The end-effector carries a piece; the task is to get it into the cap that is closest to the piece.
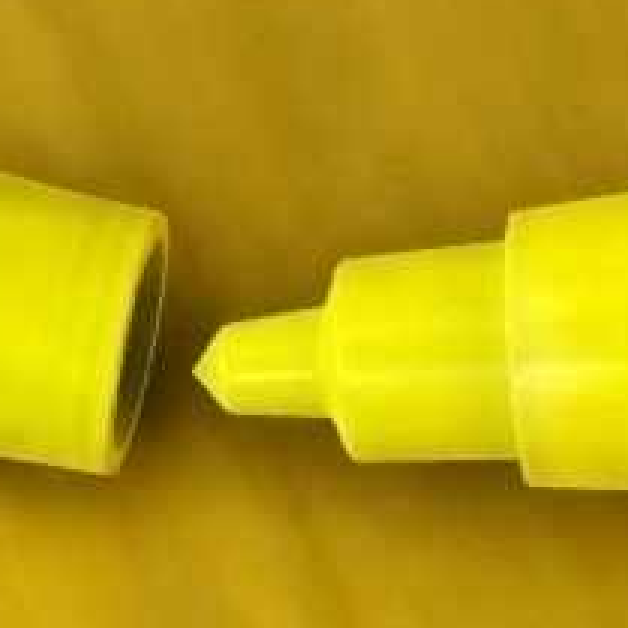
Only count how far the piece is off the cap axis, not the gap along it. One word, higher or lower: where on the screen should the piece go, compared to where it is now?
higher

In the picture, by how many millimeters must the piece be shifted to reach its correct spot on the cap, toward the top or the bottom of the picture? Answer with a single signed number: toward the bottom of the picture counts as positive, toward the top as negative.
-0.9 mm

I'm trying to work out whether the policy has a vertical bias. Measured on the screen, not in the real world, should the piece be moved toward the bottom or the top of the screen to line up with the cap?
Top

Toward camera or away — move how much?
3.9 mm away from the camera.

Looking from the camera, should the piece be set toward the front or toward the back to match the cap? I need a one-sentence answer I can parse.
It should be set toward the back.

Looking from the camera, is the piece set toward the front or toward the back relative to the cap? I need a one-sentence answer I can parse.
It is set toward the front.

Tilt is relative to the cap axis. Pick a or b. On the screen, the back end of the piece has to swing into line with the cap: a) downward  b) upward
a

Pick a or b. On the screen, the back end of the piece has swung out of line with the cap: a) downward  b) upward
b
